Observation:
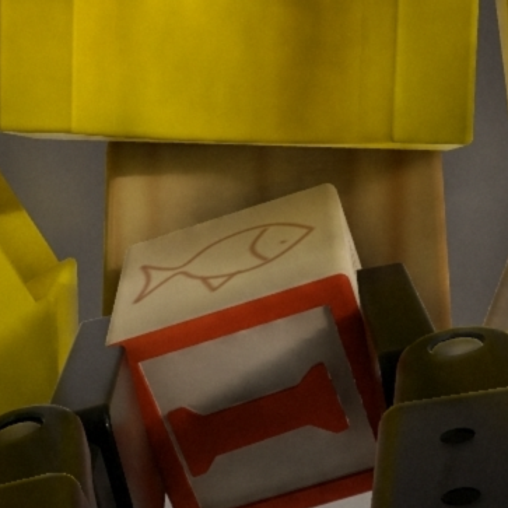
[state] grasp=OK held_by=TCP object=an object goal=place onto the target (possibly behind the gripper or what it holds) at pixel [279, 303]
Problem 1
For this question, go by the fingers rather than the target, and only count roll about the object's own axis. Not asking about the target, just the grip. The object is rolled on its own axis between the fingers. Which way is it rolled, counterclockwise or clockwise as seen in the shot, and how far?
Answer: Counterclockwise, 8°

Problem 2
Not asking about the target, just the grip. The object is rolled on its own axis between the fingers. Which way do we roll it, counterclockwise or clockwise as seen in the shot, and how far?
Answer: Clockwise, 8°

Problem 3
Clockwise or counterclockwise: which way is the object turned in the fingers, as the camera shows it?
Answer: counterclockwise

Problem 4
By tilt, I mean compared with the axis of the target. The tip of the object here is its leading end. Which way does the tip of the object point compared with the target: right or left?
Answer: Left

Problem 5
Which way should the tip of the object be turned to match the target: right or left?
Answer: Right

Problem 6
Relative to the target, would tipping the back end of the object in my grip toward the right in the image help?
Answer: No

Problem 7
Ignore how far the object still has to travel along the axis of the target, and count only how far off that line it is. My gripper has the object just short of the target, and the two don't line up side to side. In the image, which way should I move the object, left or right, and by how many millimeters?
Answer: Right, 2.6 mm

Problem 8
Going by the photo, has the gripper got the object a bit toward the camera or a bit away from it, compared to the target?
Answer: A bit toward the camera, 4.5 mm.

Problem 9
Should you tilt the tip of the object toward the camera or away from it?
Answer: away

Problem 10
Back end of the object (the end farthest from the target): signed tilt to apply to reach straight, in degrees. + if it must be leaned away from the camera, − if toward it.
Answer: -5°

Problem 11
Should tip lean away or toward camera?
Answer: away
